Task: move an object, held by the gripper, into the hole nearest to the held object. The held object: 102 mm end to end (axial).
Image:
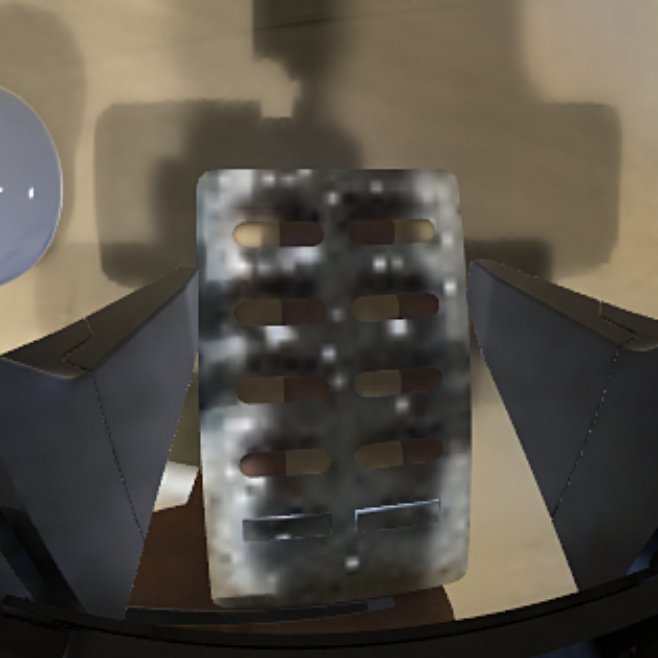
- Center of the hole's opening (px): (235, 619)
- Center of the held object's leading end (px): (343, 600)
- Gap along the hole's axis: 2.1 mm
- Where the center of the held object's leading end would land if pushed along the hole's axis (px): (343, 605)
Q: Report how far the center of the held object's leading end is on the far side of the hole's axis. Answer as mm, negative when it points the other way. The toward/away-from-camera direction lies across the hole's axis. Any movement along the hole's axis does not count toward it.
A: 2.6
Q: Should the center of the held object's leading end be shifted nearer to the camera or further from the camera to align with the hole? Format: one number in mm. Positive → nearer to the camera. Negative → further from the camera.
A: 2.6
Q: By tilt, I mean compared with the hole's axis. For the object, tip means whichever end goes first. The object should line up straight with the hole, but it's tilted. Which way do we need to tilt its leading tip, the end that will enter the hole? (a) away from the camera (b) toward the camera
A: a
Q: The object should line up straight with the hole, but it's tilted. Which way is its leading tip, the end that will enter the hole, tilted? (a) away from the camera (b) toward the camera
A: b
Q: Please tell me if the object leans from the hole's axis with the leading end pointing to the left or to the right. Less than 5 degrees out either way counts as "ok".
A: ok
